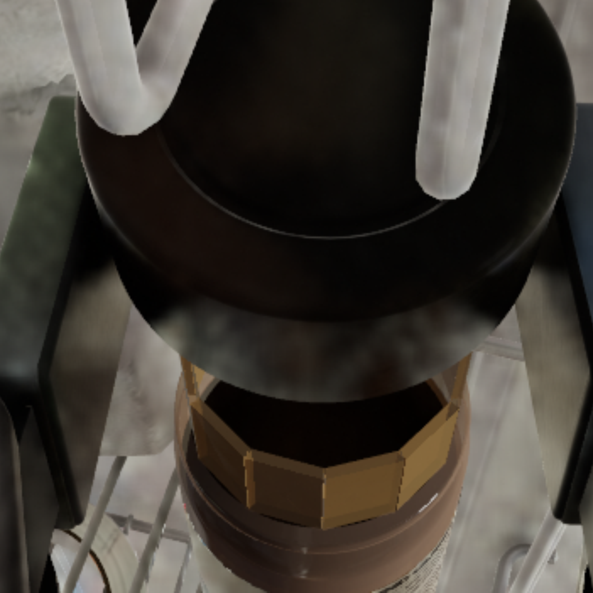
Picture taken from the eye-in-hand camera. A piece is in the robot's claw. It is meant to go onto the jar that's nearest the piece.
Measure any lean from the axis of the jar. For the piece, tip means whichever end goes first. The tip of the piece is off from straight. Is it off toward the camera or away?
away
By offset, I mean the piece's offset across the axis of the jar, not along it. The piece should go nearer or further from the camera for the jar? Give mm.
Further, 4.7 mm.
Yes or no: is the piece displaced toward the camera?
Yes
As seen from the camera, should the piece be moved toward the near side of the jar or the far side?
far
